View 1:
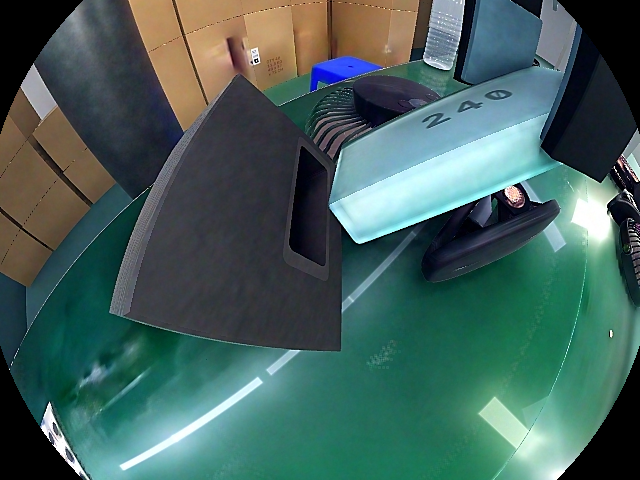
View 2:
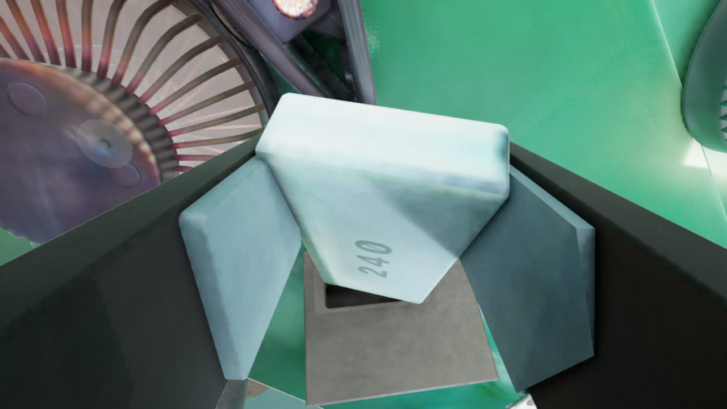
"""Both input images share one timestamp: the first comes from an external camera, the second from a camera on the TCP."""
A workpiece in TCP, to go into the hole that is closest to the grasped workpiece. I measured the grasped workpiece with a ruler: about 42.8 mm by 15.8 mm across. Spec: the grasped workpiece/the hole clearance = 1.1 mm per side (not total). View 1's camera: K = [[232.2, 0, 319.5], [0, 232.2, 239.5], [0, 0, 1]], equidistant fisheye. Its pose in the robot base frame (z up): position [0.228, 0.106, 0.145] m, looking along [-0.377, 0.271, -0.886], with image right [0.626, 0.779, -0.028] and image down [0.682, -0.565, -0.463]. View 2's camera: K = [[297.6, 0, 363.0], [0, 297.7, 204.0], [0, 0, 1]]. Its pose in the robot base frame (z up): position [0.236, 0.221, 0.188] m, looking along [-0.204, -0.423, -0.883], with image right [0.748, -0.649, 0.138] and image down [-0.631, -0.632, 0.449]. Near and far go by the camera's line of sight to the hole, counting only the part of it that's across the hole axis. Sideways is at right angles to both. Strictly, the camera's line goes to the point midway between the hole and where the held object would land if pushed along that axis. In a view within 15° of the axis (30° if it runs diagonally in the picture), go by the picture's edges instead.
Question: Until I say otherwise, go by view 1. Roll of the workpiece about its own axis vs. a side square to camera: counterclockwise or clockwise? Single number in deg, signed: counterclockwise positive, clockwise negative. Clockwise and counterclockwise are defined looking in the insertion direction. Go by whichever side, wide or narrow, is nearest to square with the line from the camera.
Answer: 25
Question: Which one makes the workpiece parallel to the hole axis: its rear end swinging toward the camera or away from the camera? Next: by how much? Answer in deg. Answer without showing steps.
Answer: toward, 4°
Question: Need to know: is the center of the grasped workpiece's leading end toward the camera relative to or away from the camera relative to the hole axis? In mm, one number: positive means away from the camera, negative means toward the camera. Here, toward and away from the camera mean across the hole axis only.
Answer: 0
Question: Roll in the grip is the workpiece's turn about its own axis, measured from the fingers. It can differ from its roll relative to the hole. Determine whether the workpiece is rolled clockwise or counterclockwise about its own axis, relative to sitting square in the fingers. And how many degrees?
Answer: clockwise, 11°
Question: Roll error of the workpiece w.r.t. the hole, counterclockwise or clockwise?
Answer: clockwise
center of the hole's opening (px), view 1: (312, 200)
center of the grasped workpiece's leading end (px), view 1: (346, 186)
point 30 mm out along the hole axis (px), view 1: (391, 167)
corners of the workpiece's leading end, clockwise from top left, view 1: (339, 145), (359, 175), (356, 248), (324, 205)
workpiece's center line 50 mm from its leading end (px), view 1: (488, 124)
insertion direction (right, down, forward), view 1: [-0.80, 0.25, 0.54]
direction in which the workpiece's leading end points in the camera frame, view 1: [-0.81, 0.33, 0.48]
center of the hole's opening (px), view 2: (371, 284)
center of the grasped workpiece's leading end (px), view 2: (374, 276)
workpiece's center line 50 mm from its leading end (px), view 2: (377, 229)
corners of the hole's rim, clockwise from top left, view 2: (323, 270), (413, 262), (421, 298), (325, 309)
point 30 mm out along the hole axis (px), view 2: (379, 266)
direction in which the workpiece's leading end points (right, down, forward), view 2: [0.02, 0.48, 0.88]
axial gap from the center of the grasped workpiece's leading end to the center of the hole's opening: 14 mm
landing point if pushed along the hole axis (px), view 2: (371, 283)
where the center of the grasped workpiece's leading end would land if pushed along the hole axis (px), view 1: (312, 201)
